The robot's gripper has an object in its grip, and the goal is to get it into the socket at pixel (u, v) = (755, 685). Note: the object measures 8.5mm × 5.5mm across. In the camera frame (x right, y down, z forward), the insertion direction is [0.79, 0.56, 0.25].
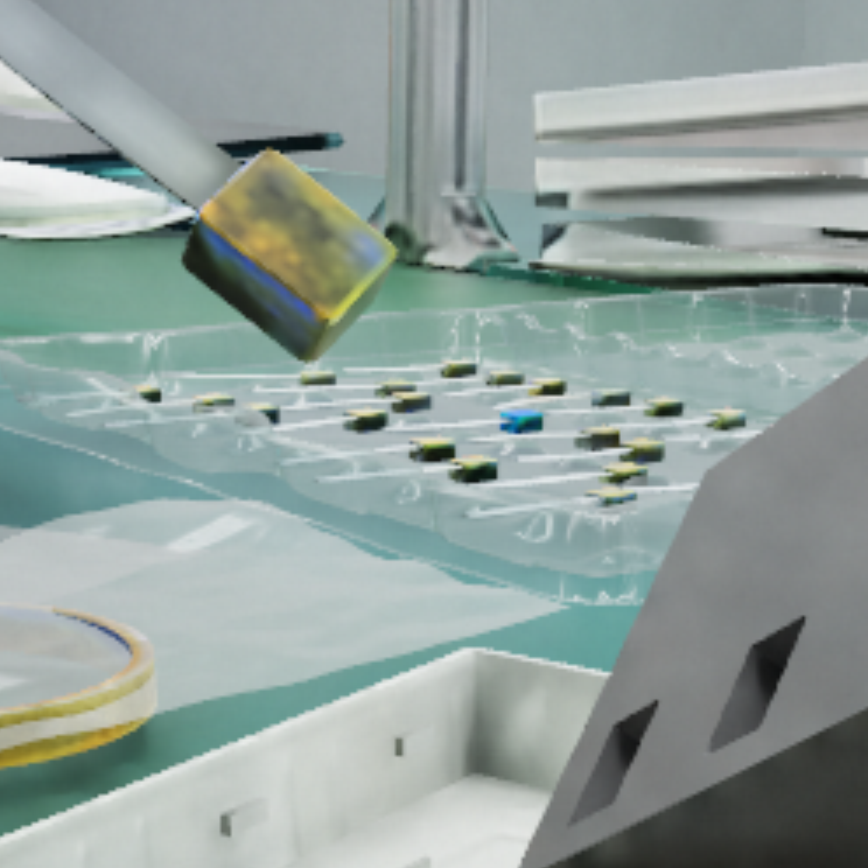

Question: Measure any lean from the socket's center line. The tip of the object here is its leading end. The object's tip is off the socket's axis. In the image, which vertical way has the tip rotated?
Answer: Down

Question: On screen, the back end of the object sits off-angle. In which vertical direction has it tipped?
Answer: Up

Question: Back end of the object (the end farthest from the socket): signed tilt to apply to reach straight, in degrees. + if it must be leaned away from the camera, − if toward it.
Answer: -14°

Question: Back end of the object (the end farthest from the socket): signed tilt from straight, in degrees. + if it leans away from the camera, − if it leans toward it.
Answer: 14°

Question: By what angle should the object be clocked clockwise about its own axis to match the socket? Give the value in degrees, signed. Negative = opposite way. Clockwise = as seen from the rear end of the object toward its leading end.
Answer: -1

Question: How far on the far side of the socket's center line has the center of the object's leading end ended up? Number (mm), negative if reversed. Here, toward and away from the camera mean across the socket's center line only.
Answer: 8

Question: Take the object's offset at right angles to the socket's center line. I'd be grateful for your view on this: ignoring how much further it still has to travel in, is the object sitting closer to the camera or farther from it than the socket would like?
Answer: farther
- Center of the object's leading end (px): (356, 309)
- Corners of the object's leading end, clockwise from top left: (404, 250), (380, 295), (309, 369), (331, 325)
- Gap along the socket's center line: 36 mm
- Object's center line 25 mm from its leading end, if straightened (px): (41, 76)
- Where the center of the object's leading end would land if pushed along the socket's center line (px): (762, 610)
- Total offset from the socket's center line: 9 mm
